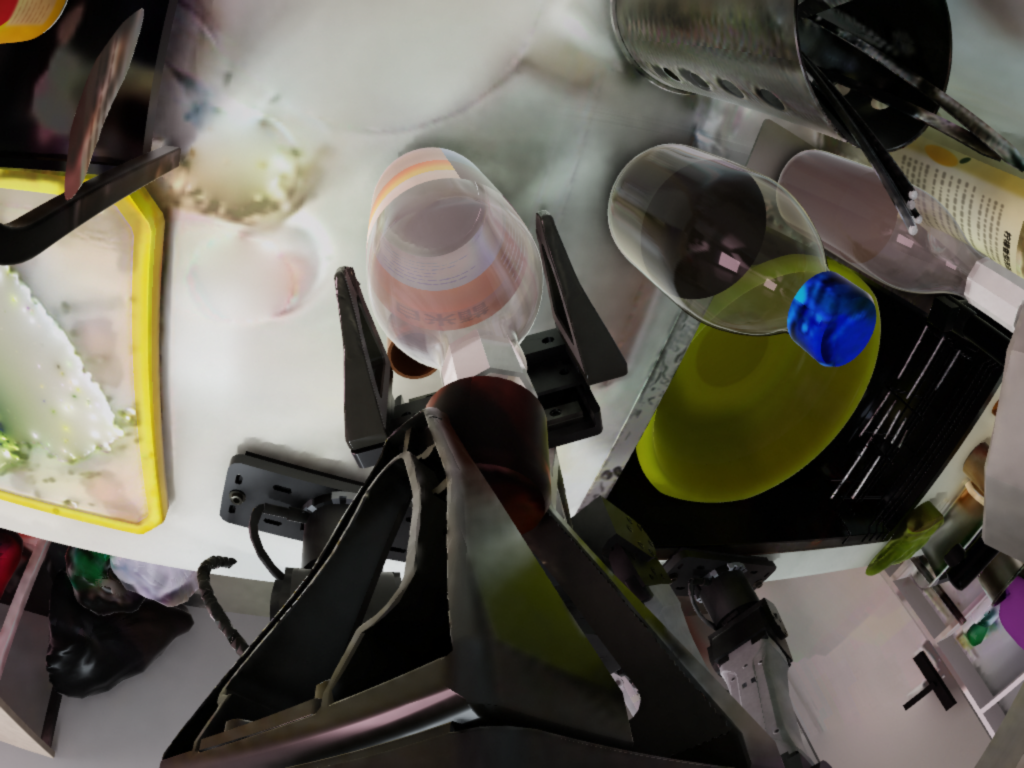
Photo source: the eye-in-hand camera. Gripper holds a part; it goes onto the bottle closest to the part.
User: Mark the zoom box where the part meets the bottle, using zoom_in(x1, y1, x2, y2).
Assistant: zoom_in(330, 290, 580, 540)
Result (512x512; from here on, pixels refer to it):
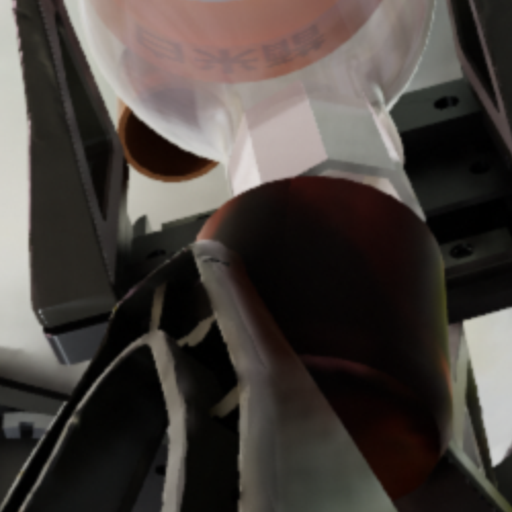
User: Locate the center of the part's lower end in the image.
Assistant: (316, 277)
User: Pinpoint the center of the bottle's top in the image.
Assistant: (336, 234)
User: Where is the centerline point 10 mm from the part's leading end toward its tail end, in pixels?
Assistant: (313, 342)
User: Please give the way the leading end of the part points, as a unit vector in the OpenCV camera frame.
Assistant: [0.00, -0.61, 0.79]
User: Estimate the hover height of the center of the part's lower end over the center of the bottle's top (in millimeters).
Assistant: 14.6 mm
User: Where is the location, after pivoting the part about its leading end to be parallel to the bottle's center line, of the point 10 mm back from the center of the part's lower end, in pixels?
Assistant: (333, 337)
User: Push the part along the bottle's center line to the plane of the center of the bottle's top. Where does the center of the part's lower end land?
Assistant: (295, 202)
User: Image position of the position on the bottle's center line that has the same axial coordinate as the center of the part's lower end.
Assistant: (361, 310)
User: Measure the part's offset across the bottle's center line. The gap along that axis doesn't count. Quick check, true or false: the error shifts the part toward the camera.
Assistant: True
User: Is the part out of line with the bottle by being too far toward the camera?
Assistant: Yes
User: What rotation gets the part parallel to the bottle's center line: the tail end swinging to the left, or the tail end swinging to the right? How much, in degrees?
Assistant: right, 13°
